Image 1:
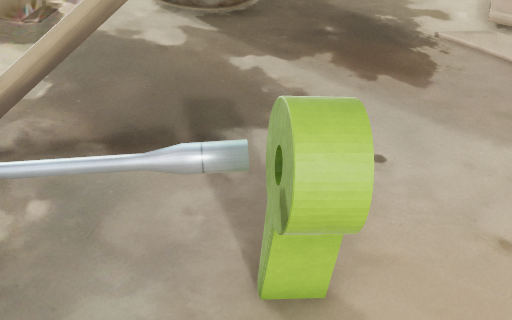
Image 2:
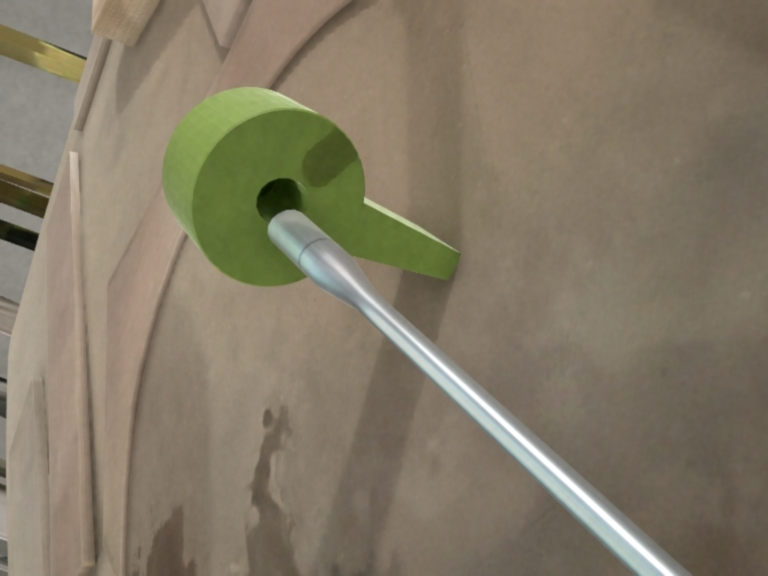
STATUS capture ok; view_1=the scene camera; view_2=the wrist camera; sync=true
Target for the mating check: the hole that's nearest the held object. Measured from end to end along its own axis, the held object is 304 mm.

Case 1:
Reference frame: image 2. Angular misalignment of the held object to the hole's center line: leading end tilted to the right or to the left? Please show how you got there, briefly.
Leading end at (287, 227)
50 mm back along its center line: (375, 306)
If it were straight, that would be at (358, 290)
The difference has a component of 18.5 px to the right
At about 3.28 px/mm, that's 18.5 / 3.28 = 5.6 mm
Its back end leans asin(5.6 / 50) = 6° that way, so its leading end points to the left
Final answer: Left
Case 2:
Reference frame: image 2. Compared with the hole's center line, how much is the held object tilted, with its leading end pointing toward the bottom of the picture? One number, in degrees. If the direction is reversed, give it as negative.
-8
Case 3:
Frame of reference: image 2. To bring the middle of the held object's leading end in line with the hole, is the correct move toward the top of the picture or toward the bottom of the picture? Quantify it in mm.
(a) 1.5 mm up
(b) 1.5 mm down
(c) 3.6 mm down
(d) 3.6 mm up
d
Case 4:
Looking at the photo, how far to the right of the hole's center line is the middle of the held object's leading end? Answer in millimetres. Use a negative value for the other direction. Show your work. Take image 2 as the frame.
Leading end at (287, 227), hole at (283, 202)
Gap along the axis ≈ 13.6 mm
Pushed straight in, it lands at (272, 214)
Its miss has a component of 11.8 px to the left
Scale that way ≈ 2.79 px/mm
Offset = 11.8 / 2.79 = 4.2 mm
Final answer: -4.2
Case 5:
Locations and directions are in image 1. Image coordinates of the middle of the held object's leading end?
(248, 154)
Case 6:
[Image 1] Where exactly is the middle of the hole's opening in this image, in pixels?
(278, 165)
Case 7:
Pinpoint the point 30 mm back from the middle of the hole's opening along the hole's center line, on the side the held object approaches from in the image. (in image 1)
(213, 165)
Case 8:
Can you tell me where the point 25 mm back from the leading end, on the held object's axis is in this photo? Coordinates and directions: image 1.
(194, 159)
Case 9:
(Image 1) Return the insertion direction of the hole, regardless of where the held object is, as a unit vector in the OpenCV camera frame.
[0.98, 0.00, 0.18]
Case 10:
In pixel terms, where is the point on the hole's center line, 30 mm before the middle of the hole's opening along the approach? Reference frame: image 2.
(320, 232)
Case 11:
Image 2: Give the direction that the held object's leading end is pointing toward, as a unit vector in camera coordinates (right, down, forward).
[-0.58, -0.50, 0.65]
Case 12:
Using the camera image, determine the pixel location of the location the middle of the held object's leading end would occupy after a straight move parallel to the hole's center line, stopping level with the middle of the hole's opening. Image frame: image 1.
(277, 155)
